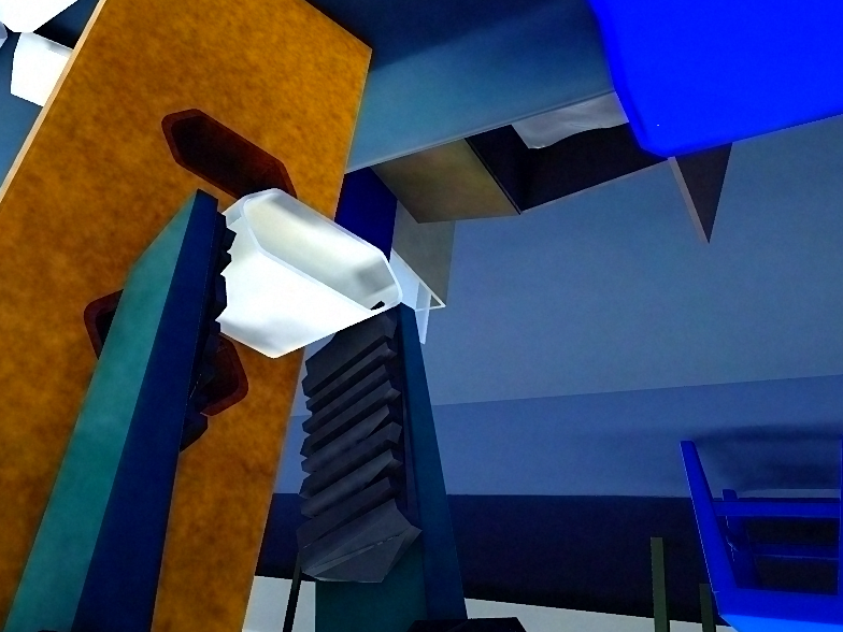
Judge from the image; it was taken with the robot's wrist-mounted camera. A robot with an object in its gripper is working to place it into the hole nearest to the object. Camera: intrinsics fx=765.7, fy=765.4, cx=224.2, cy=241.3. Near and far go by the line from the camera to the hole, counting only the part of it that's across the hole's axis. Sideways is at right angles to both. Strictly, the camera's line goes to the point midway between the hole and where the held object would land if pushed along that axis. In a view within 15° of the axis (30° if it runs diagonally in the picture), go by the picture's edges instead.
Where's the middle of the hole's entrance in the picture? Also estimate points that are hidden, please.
[169, 352]
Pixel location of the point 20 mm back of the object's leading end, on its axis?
[287, 273]
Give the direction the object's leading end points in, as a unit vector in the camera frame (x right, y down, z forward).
[-0.50, 0.36, 0.78]
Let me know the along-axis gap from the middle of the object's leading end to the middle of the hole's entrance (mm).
29.7
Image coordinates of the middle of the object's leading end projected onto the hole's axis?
[236, 317]
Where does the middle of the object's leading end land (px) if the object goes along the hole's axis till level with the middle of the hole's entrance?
[165, 342]
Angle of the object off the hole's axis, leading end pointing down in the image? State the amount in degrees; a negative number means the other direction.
1
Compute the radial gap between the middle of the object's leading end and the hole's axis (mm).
2.5
